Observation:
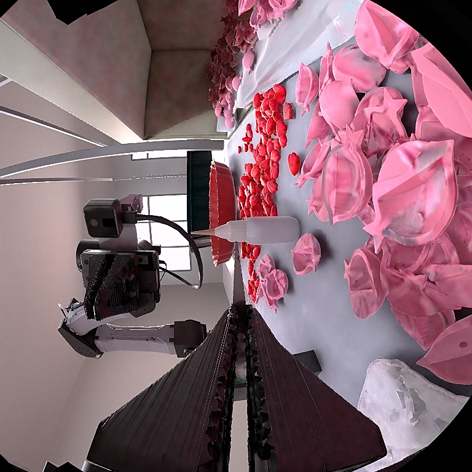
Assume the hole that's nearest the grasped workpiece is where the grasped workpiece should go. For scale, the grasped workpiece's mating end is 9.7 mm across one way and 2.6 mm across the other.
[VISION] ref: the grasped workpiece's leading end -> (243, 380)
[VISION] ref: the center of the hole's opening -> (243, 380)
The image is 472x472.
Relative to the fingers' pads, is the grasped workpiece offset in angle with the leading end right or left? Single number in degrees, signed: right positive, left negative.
+2

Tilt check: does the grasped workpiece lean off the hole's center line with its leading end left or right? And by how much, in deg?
Right, 7°

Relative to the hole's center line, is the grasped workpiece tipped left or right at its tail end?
Left

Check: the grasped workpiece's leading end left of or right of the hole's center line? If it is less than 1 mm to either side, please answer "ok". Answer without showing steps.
ok

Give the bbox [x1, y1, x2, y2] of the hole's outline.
[235, 377, 250, 383]

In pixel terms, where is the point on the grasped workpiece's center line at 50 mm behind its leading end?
(241, 347)

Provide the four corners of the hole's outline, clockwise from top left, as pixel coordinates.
(235, 379), (249, 377), (250, 381), (236, 383)

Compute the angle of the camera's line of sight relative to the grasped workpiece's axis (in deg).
22°

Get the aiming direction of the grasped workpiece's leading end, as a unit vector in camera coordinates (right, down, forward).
[0.04, 0.86, 0.51]

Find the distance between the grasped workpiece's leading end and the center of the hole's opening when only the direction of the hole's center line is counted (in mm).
1.6 mm

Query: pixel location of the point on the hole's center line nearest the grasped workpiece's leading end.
(243, 380)

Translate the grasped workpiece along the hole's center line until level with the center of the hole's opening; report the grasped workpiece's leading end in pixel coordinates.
(242, 380)
